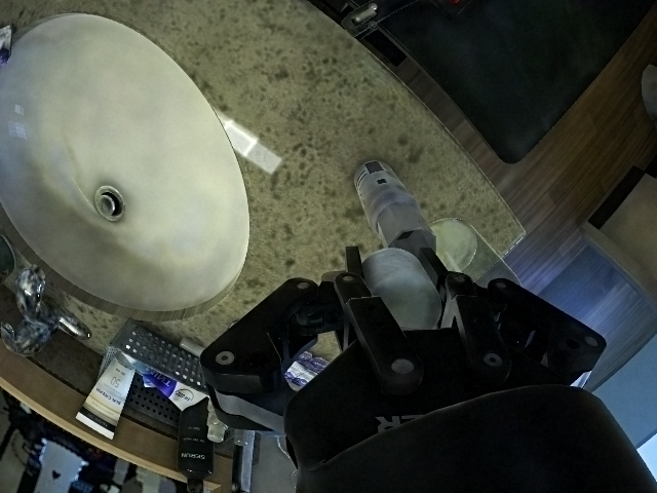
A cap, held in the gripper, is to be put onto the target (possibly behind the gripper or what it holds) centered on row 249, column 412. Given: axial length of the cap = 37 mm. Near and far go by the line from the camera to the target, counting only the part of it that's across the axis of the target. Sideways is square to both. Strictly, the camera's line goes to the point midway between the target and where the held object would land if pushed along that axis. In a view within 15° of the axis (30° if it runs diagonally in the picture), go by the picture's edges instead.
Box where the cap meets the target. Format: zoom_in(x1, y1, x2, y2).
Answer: zoom_in(290, 210, 470, 390)
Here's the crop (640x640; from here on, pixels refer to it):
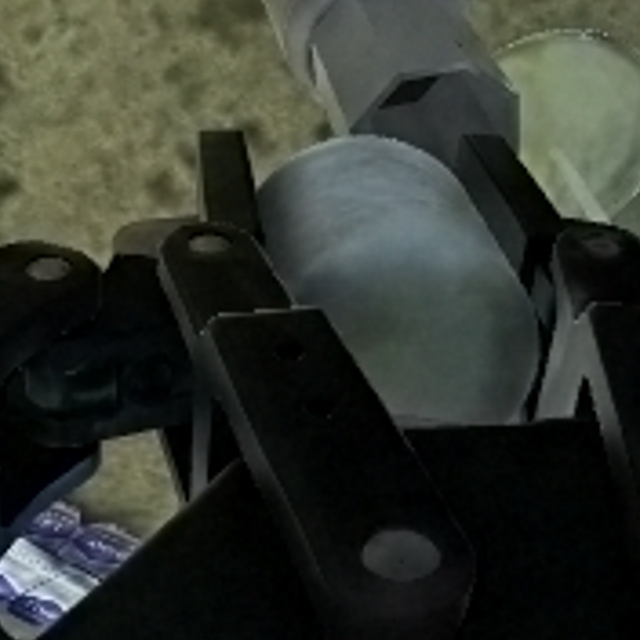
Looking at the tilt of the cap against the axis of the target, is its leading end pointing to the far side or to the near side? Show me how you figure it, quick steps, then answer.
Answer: If it were straight, the cap would be seen about 40° from end-on
It's seen about 27° from end-on
Its tail end leans 40 - 27 = 13° to the near side, so its leading end points to the far side
Final answer: far side
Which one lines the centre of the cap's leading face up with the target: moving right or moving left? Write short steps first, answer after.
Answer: Leading end at (356, 240), target at (437, 142)
Gap along the axis ≈ 15.7 mm
Pushed straight on, it lands at (335, 180)
Its miss has a component of 108.7 px left
Scale that way ≈ 6.25 px/mm
Offset = 108.7 / 6.25 = 17.4 mm
Final answer: right
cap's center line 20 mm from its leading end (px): (379, 305)
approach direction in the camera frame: [-0.06, -0.53, 0.85]
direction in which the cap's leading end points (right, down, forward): [0.03, -0.33, 0.94]
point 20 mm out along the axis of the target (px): (475, 216)
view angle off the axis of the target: 37 degrees
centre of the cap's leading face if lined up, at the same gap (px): (466, 199)
